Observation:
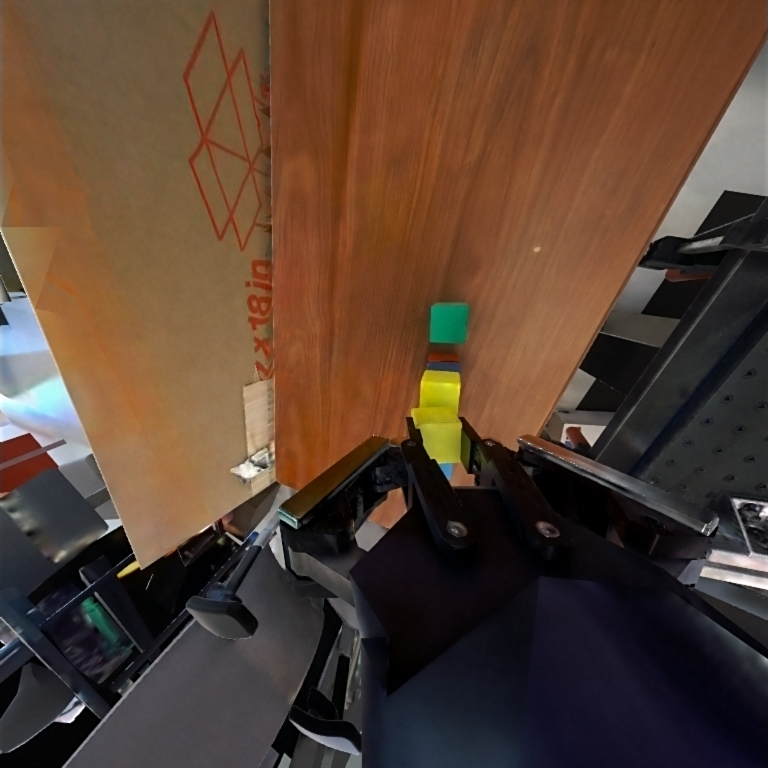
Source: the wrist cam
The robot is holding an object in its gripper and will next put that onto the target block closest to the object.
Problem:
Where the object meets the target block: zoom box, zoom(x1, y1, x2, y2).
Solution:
zoom(350, 350, 500, 500)
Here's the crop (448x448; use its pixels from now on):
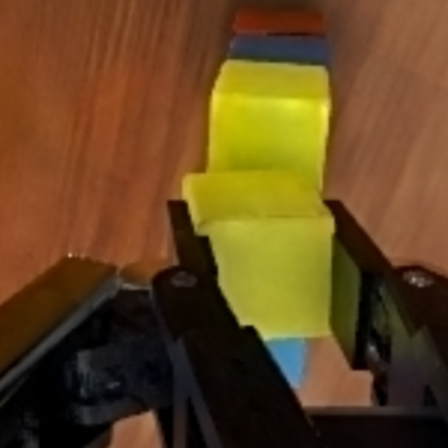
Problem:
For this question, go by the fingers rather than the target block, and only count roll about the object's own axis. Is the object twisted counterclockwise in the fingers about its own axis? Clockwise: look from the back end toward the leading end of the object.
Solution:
yes
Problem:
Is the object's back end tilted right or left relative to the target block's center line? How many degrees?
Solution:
right, 15°
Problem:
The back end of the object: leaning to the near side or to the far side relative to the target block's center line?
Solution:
near side
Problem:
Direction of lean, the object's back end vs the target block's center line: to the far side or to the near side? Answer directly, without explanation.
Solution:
near side
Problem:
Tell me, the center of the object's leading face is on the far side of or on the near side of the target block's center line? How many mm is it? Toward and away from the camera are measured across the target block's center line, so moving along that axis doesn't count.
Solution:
far side, 1.7 mm
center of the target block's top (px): (260, 206)
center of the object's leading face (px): (241, 223)
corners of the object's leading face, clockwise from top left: (182, 173), (299, 166), (299, 272), (186, 278)
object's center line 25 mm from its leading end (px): (263, 269)
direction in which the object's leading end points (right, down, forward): [0.01, -0.22, 0.97]
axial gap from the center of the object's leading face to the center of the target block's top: 7.6 mm
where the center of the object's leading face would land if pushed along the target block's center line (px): (244, 208)
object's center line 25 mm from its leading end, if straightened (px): (230, 282)
